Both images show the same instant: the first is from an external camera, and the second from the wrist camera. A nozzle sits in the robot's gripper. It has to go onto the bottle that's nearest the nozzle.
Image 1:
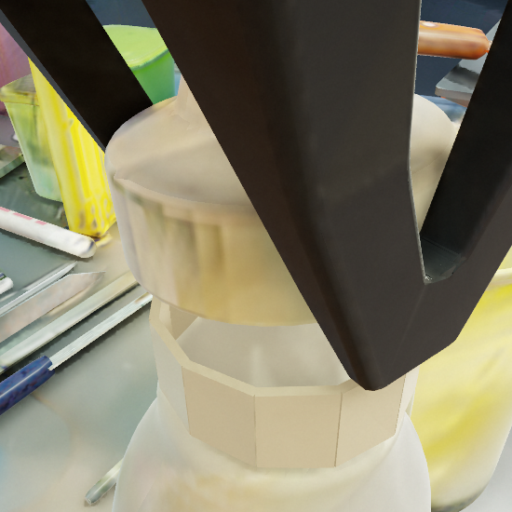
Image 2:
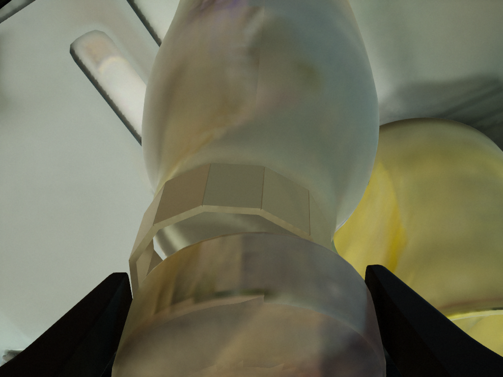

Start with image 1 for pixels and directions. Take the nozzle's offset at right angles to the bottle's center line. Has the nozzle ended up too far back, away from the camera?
Yes
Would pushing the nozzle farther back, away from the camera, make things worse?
Yes
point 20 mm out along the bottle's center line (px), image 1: (287,165)
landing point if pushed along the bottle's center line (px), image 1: (279,272)
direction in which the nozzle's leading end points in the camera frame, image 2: [-0.03, -0.52, 0.85]
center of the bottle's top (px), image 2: (230,286)
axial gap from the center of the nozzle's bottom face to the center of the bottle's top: 6.6 mm
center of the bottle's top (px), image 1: (285,292)
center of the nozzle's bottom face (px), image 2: (251,321)
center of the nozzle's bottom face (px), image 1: (279,234)
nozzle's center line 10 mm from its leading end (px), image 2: (252,363)
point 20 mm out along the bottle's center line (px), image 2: (219,373)
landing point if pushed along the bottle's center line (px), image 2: (253,294)
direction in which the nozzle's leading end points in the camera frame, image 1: [0.15, 0.82, 0.55]
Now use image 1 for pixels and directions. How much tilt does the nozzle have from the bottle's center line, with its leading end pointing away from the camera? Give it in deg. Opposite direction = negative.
-2
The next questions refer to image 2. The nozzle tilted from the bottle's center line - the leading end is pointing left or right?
left
